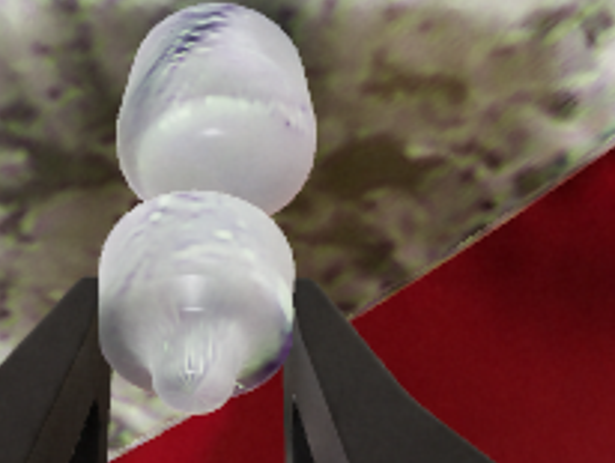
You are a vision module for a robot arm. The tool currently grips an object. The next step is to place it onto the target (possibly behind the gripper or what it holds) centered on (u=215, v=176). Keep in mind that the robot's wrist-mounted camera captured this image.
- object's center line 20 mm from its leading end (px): [193, 387]
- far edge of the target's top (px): [213, 226]
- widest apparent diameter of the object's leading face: 191 px
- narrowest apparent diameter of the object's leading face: 144 px
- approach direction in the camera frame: [0.02, -0.44, 0.90]
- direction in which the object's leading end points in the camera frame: [0.01, -0.48, 0.88]
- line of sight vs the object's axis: 41 degrees
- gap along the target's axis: 21.9 mm
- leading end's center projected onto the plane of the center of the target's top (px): [201, 164]
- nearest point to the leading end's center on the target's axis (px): [213, 276]
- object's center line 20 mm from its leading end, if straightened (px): [191, 382]
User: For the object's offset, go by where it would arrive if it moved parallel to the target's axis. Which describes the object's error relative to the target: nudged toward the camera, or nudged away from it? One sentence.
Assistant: It's nudged toward the camera.
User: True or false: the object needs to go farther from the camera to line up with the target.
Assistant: True
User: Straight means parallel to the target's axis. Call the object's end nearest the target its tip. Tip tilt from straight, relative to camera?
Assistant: 2° toward the camera.
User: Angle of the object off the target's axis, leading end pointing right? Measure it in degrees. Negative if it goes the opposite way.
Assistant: -1
